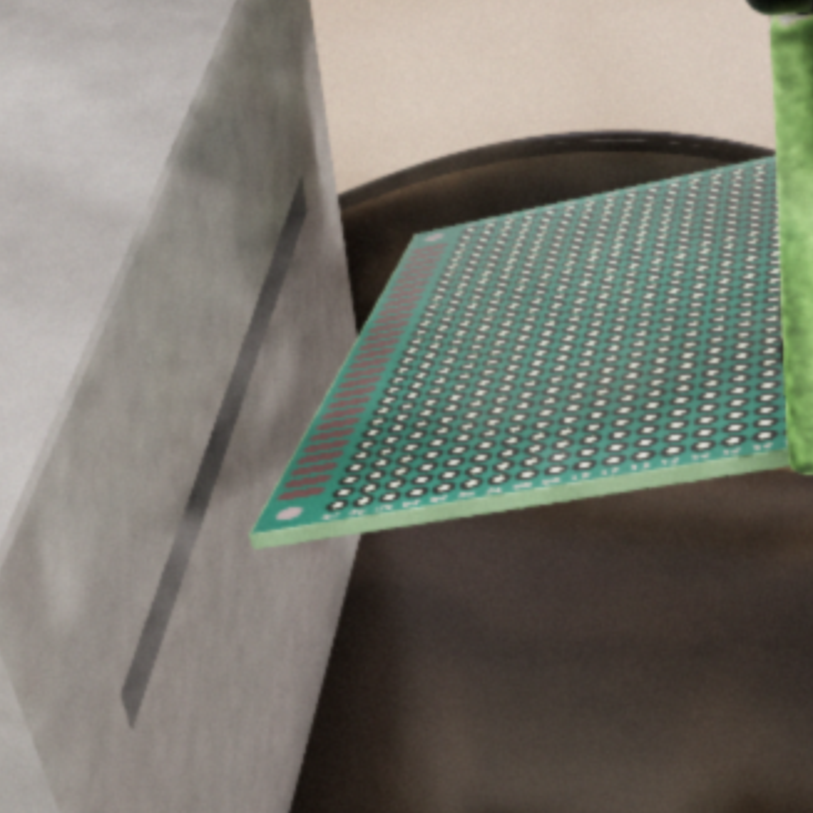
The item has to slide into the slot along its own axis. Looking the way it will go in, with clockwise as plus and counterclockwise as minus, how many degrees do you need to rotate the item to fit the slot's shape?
-18.3°

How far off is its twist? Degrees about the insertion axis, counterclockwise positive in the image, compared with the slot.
-18.3

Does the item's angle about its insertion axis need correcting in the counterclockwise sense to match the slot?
Yes.

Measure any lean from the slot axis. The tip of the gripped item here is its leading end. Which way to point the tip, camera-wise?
Toward the camera.

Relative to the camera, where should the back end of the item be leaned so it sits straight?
Away from the camera

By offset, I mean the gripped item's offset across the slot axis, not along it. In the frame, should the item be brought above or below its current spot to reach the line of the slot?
Below

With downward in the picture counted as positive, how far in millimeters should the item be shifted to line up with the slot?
+6.4 mm

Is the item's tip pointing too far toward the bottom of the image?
Yes

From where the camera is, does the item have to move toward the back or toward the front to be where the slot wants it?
back

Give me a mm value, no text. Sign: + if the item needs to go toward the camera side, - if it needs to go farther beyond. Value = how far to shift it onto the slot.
-3.4
